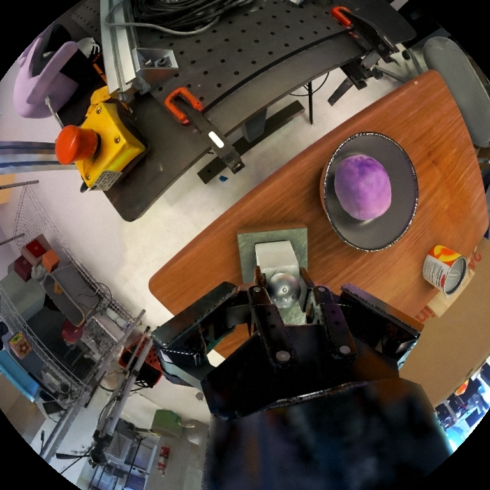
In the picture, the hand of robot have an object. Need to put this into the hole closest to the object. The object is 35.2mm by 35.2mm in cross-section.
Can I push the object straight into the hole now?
Yes. It's lined up and straight, so push it straight in.
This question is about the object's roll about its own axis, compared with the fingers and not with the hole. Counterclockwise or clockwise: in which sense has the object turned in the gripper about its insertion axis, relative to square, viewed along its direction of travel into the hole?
Counterclockwise
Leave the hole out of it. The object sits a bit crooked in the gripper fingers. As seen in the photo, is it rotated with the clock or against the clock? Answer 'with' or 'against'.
against
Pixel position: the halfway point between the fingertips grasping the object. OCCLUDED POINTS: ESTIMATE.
[278, 276]
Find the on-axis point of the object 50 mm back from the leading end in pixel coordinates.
[280, 280]
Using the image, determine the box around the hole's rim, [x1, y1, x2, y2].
[254, 239, 290, 275]
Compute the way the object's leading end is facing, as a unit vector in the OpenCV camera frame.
[0.03, -0.28, 0.96]
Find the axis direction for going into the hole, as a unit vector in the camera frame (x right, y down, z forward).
[0.03, -0.31, 0.95]
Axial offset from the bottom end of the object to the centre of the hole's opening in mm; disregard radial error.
Hard to tell from this far: roughly 0 to 18 mm. A closer look would help.
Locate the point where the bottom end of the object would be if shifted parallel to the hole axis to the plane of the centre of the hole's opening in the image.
[273, 258]
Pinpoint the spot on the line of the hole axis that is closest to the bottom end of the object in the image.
[273, 258]
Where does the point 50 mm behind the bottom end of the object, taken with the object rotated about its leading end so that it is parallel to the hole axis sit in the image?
[280, 281]
